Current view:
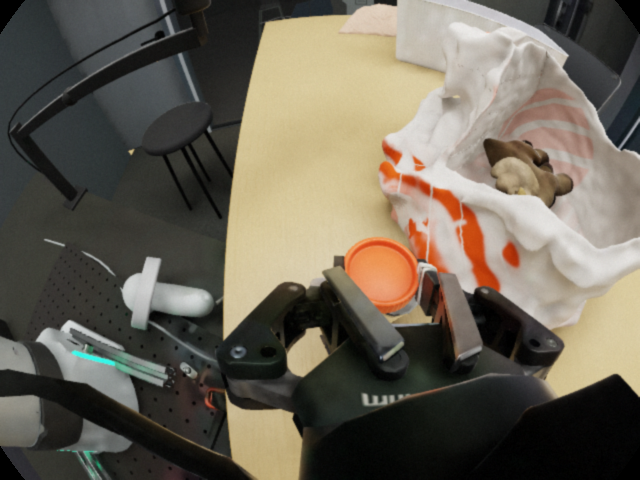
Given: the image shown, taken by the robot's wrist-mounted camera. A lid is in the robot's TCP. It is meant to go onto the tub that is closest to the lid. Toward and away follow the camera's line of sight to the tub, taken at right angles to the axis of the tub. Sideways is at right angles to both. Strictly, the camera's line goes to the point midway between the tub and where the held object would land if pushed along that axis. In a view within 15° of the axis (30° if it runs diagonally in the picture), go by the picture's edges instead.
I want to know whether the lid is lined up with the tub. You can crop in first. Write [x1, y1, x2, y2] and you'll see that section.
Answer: [310, 200, 470, 360]
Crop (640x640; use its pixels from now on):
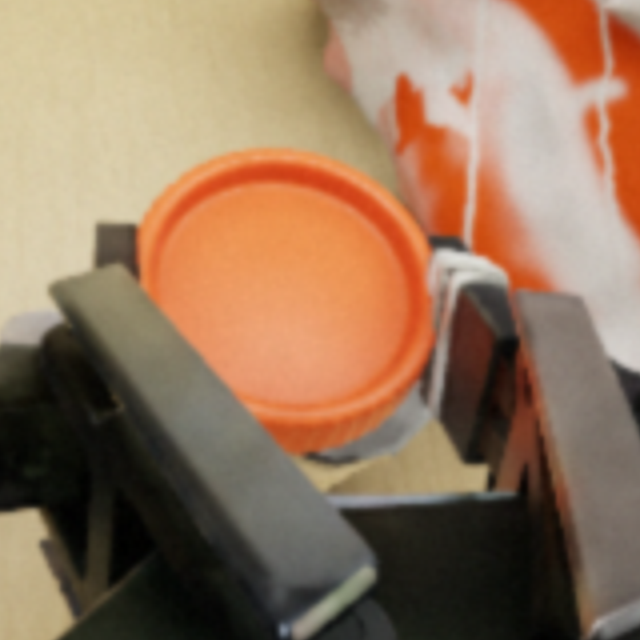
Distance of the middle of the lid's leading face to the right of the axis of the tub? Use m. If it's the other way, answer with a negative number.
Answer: -0.0117
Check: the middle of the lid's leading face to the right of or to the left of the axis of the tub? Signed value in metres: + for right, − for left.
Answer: -0.0117
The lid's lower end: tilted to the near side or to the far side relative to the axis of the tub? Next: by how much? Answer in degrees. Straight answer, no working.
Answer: near side, 7°
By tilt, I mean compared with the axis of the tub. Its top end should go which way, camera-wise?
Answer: Toward the camera.
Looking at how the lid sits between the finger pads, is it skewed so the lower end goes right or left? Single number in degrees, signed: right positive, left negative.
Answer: 0
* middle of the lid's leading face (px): (278, 306)
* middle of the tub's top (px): (335, 343)
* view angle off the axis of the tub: 23°
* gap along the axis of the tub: 0.0174 m
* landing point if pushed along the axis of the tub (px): (263, 342)
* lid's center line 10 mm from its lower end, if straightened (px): (288, 282)
